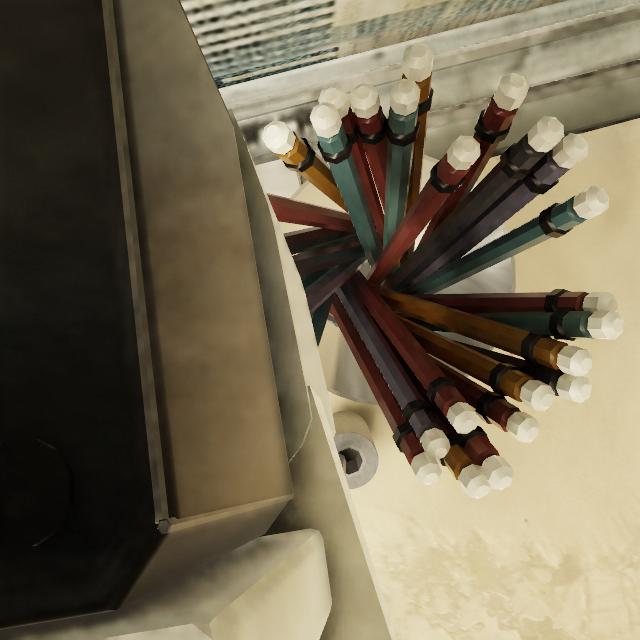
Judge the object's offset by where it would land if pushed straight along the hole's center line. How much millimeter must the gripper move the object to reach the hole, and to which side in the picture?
5 mm to the right
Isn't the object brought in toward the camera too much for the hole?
Yes
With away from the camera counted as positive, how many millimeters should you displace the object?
2 mm
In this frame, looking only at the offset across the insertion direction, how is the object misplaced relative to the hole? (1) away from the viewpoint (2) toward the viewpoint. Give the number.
2
